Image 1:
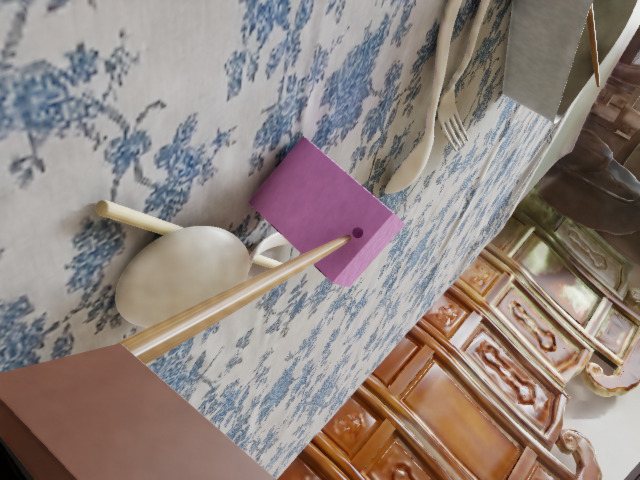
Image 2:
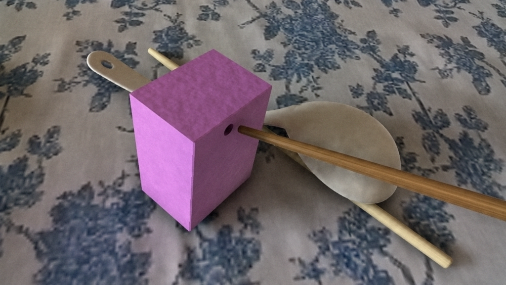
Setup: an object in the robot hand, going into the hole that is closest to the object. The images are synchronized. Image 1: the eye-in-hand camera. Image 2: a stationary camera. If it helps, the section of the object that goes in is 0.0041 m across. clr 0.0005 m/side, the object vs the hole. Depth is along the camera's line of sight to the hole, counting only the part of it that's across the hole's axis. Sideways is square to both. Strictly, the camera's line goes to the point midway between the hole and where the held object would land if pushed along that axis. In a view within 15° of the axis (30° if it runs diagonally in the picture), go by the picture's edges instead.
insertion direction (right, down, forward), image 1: [0.30, 0.14, 0.94]
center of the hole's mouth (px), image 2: (228, 129)
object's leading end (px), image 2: (238, 128)
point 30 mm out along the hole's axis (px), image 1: (339, 221)
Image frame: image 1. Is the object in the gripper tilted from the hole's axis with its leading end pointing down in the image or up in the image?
up
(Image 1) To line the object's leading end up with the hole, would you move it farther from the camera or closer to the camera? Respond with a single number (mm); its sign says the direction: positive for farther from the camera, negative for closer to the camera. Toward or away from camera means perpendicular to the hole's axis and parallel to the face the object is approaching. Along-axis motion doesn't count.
-2
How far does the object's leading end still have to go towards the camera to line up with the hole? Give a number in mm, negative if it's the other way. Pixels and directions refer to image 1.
2
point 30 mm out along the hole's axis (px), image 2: (296, 177)
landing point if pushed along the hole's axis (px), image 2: (235, 126)
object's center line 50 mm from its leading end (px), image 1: (312, 256)
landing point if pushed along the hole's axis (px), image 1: (349, 237)
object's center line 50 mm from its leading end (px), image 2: (376, 171)
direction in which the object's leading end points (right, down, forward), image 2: [-0.91, -0.29, 0.31]
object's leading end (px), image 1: (348, 237)
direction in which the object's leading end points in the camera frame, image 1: [0.32, -0.15, 0.94]
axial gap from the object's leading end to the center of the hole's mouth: 1 mm
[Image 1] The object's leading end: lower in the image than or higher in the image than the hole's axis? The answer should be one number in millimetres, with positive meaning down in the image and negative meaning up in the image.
4
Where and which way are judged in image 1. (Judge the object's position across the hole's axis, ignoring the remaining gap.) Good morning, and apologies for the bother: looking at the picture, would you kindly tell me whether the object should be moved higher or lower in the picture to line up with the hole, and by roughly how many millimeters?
Higher, by 4 mm
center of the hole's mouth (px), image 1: (357, 232)
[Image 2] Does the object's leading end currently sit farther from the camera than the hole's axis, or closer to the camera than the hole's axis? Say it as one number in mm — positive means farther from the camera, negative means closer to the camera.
4
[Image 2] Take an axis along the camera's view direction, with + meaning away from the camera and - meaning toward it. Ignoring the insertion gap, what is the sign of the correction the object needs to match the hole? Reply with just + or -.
-
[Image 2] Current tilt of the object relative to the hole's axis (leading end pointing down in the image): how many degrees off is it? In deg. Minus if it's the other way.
17
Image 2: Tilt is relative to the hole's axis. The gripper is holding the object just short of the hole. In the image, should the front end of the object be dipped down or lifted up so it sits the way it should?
up
